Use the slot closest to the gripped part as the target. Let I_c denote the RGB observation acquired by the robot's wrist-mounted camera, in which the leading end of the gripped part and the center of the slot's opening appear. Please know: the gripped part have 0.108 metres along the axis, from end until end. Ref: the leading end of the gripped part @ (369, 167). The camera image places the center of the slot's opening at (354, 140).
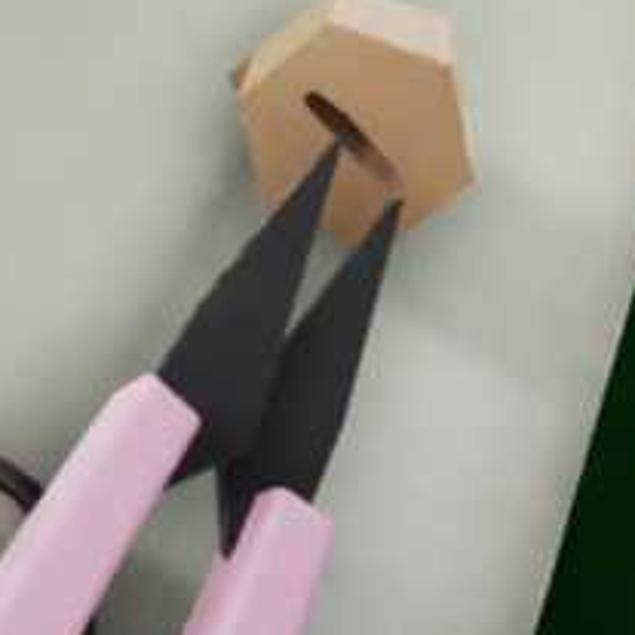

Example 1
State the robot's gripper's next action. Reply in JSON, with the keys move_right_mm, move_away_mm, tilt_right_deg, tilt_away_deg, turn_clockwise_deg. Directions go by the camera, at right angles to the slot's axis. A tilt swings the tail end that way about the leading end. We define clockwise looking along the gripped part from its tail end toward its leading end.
{"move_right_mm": -2.0, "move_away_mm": -1.2, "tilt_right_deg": 16, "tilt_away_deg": -28, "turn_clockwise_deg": 0}

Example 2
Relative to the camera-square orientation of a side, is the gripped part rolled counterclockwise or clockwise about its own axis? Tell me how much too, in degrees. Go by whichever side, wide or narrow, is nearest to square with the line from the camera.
Clockwise, 26 deg
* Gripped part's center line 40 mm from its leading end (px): (192, 517)
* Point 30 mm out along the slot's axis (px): (330, 289)
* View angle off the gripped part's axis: 55 deg
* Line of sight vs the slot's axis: 25 deg
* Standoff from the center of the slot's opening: 3.2 mm
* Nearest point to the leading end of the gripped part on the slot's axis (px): (352, 153)
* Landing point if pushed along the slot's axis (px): (370, 154)
